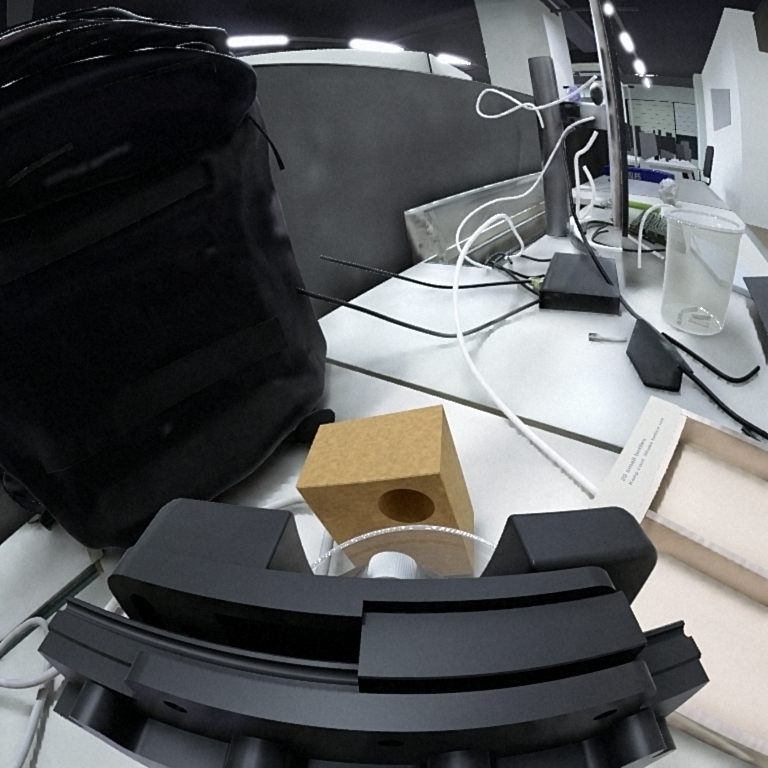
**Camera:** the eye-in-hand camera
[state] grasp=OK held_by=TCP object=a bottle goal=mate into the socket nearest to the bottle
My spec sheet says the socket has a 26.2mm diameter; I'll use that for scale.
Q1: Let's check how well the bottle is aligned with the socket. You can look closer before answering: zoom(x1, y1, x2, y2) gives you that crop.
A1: zoom(330, 460, 470, 600)
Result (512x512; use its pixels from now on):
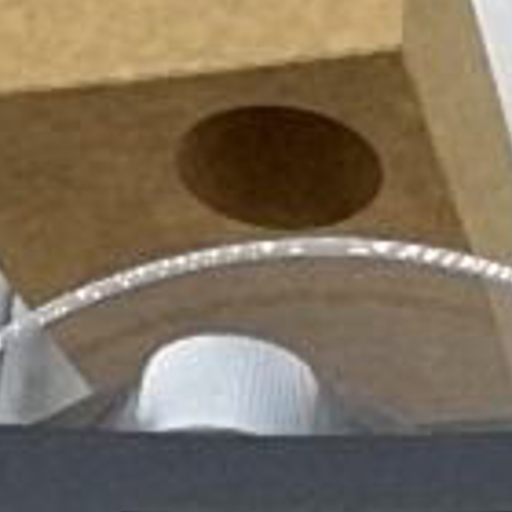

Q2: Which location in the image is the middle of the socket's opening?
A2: [278, 171]

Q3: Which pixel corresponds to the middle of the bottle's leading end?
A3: [231, 381]

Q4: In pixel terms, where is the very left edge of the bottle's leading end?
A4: [145, 369]

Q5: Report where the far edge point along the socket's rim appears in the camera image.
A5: [270, 228]

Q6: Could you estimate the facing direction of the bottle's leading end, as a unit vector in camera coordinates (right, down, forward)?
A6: [0.12, -0.48, 0.87]

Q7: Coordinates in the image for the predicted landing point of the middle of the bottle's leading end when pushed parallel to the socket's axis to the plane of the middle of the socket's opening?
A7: [254, 228]

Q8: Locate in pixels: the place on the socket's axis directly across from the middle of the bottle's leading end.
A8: [256, 330]

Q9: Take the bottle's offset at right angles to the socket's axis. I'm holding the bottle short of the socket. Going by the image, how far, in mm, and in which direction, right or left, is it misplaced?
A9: 2 mm, left

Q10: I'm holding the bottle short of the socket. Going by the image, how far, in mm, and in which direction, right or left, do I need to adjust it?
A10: 2 mm, right

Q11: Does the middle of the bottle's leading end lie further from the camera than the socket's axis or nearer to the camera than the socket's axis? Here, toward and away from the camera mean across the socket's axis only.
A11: further

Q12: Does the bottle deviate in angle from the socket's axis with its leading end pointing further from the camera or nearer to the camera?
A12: further

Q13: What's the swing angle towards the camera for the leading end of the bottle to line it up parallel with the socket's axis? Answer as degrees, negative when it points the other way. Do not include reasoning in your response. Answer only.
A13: 5.9
